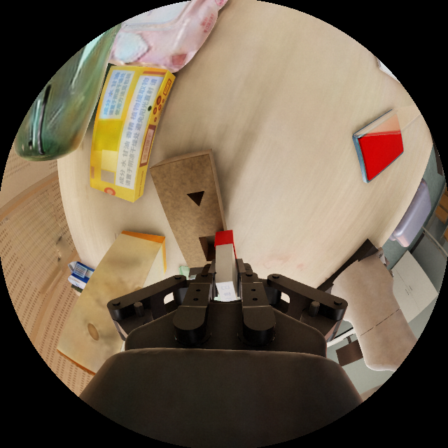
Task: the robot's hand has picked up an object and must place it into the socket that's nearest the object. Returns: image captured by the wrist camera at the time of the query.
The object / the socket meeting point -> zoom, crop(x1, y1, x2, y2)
crop(170, 200, 290, 320)
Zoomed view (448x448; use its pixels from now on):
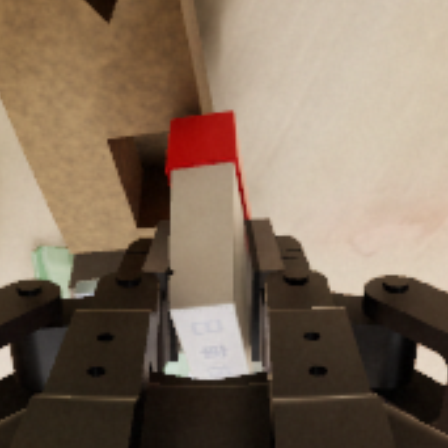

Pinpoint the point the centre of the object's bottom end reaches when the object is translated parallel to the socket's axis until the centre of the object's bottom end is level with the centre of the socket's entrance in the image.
(212, 159)

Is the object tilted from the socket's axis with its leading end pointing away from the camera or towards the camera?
away

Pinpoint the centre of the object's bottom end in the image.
(212, 167)

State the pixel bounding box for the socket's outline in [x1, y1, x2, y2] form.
[106, 130, 196, 229]

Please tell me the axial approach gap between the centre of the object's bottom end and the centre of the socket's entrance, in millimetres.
3.7 mm

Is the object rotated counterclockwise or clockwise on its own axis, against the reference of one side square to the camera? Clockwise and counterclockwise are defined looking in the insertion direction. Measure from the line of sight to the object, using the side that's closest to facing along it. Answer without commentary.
counterclockwise

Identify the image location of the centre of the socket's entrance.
(154, 183)

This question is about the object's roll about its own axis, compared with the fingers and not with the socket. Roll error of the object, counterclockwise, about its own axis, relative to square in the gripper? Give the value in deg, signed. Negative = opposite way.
8

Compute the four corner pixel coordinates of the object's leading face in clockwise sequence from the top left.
(169, 118), (234, 109), (251, 210), (194, 217)

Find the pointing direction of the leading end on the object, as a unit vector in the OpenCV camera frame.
[0.01, -0.50, 0.86]

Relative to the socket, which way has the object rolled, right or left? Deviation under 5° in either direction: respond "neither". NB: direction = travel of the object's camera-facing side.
neither

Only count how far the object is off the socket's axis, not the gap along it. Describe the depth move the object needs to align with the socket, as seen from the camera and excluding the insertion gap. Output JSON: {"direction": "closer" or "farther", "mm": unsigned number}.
{"direction": "farther", "mm": 11.1}

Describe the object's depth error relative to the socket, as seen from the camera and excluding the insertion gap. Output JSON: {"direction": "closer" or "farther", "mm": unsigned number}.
{"direction": "closer", "mm": 11.1}

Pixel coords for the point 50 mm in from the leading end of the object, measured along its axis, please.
(214, 300)

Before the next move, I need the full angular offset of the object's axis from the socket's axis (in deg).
4°
